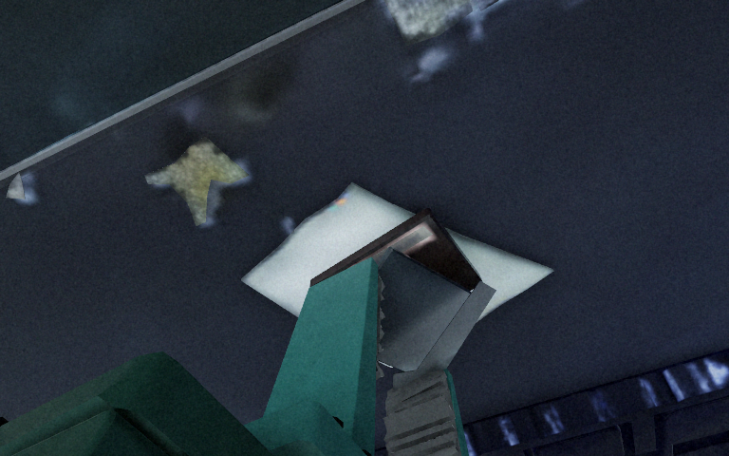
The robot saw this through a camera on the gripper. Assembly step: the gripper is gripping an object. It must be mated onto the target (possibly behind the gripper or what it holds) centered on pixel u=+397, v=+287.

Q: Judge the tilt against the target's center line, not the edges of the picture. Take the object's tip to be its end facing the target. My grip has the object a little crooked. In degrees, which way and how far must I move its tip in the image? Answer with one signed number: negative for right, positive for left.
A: -11°
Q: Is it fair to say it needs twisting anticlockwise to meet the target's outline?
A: No
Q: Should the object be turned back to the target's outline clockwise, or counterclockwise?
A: clockwise
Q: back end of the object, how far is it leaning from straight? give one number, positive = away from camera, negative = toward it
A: -13°
